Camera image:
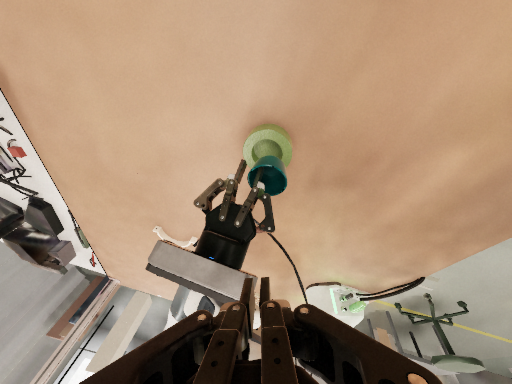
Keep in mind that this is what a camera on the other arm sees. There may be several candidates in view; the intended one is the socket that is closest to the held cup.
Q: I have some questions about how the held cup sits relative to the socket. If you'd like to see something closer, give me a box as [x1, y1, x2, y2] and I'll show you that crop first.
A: [210, 90, 310, 190]
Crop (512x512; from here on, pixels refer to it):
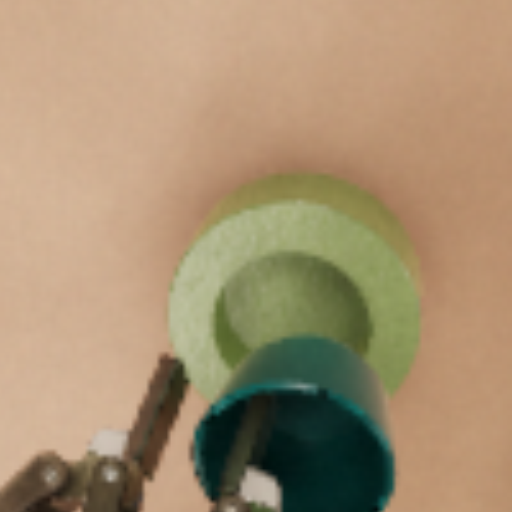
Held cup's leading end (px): [311, 389]
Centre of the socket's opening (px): [290, 329]
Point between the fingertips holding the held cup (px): [222, 381]
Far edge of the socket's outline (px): [275, 396]
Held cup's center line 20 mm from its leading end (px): [303, 423]
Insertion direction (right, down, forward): [0.17, -0.62, 0.77]
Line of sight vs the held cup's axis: 35°
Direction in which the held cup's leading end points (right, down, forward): [0.20, -0.67, 0.71]

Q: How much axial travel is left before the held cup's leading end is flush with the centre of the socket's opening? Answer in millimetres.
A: Unclear from this far: probably 12 to 49 mm. A closer look would help.
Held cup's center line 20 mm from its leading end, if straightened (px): [305, 419]
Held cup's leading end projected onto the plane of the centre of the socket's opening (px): [321, 343]
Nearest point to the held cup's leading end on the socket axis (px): [278, 374]

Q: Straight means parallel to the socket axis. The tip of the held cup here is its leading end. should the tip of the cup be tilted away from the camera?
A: yes

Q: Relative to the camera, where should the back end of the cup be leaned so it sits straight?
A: Toward the camera

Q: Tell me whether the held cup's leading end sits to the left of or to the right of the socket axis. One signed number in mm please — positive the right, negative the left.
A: 12.4

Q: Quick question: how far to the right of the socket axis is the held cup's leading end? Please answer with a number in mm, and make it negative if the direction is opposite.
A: 12.4
